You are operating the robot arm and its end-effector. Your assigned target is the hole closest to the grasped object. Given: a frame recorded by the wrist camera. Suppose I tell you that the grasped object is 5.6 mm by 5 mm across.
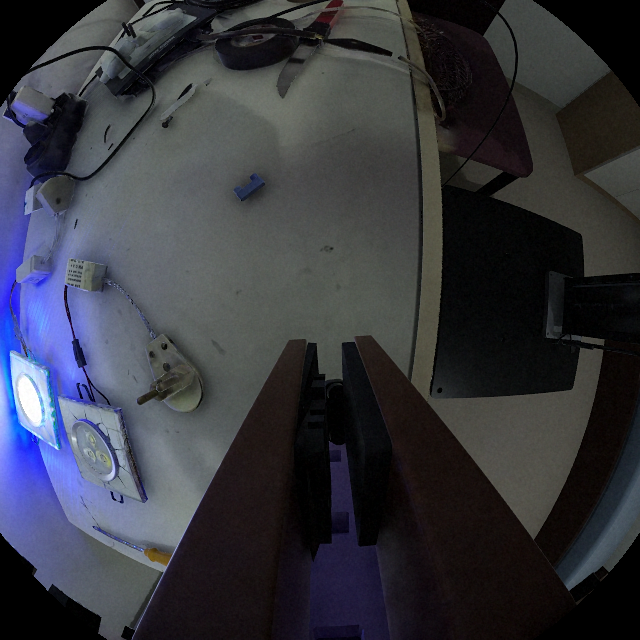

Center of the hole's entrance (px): [332, 522]
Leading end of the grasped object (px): [337, 441]
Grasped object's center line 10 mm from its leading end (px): [336, 408]
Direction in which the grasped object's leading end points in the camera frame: [0.05, 1.00, 0.06]
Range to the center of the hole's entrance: 9.6 cm
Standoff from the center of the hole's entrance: 34.1 mm
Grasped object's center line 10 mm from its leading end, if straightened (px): [336, 407]
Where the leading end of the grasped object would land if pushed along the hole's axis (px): [340, 526]

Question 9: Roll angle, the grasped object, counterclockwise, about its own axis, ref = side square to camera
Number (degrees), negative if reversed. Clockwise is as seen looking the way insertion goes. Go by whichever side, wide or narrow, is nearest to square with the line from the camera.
12.7

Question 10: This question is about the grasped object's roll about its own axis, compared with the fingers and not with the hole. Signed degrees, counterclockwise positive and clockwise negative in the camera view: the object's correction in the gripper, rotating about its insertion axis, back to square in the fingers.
-10.7°

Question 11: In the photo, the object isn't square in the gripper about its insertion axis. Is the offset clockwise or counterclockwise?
Counterclockwise

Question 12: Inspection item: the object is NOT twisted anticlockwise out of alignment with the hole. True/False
False

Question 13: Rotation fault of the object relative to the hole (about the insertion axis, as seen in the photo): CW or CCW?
CCW

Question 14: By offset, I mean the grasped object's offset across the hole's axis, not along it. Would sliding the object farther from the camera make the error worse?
No
